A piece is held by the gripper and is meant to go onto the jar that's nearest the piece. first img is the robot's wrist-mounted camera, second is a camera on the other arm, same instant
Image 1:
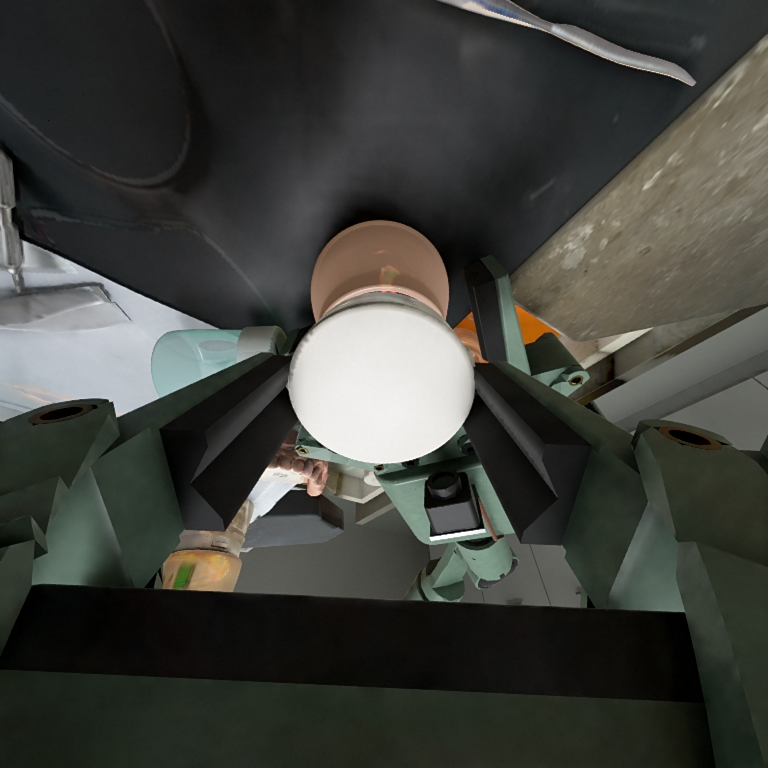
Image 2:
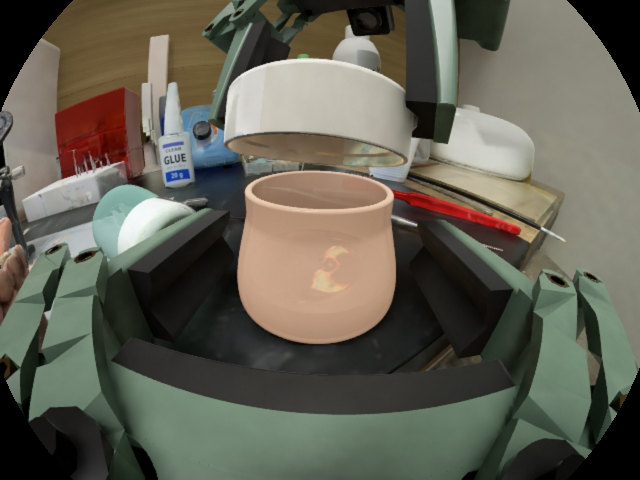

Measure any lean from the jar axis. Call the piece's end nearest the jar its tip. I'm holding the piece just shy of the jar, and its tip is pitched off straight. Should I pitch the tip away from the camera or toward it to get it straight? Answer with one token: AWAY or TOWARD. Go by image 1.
TOWARD
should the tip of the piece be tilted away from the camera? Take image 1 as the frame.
no
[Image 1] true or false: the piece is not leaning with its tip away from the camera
false
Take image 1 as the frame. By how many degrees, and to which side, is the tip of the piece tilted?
3° to the right
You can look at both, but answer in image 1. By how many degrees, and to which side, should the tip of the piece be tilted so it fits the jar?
3° to the left
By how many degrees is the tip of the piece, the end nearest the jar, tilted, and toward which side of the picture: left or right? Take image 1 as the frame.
3° to the right
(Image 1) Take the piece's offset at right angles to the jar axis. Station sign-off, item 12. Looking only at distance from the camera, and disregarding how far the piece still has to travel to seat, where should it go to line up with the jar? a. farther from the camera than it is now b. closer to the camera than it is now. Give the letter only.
b
